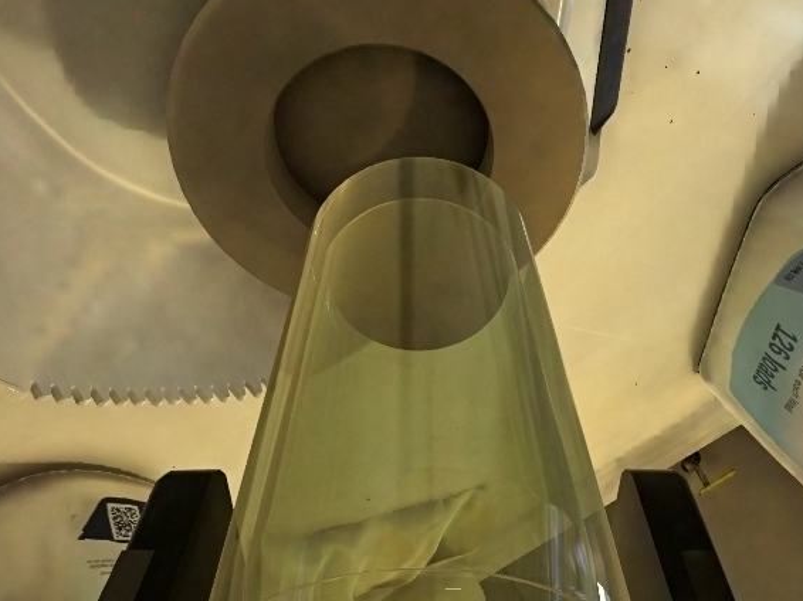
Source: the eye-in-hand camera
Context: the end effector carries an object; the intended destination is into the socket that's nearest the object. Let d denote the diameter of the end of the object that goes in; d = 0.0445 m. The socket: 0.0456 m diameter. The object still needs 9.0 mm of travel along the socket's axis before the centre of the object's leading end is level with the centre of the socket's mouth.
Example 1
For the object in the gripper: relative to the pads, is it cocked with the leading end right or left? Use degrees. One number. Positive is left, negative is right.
1
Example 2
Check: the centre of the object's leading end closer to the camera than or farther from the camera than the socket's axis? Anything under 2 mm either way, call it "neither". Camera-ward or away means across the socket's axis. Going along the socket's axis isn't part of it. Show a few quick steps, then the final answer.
Leading end at (418, 254), socket at (379, 157)
Gap along the axis ≈ 9.0 mm
Pushed straight in, it lands at (418, 231)
Its miss has a component of 71.9 px farther from the camera
Scale that way ≈ 4.22 px/mm
Offset = 71.9 / 4.22 = 17.0 mm
Answer: farther
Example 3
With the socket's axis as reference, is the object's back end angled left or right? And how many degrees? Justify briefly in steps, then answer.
Leading end at (418, 254)
50 mm back along its center line: (419, 436)
If it were straight, that would be at (420, 451)
The difference has a component of 1.8 px left
At about 7.0 px/mm, that's 1.8 / 7.0 = 0.3 mm
Its back end leans asin(0.3 / 50) = 0° that way
Answer: 0 degrees
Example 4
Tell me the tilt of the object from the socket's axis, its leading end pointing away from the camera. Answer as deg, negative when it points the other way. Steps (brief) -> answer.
Leading end at (418, 254)
50 mm back along its center line: (419, 436)
If it were straight, that would be at (420, 451)
The difference has a component of 15.1 px closer to the camera
At about 4.66 px/mm, that's 15.1 / 4.66 = 3.2 mm
Its back end leans asin(3.2 / 50) = 4° that way, so its leading end points farther from the camera
Answer: 4
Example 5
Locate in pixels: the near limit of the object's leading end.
(424, 153)
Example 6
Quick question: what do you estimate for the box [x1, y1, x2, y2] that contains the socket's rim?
[263, 43, 494, 251]
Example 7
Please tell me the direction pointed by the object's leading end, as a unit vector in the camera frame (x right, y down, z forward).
[-0.01, -0.52, 0.85]
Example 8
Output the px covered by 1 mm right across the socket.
5.0
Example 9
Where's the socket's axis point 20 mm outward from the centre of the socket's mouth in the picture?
(374, 209)
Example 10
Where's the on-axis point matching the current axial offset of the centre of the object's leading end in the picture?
(377, 179)
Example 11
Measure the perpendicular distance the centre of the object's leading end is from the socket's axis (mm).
19.1 mm
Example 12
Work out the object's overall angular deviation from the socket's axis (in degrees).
4 degrees
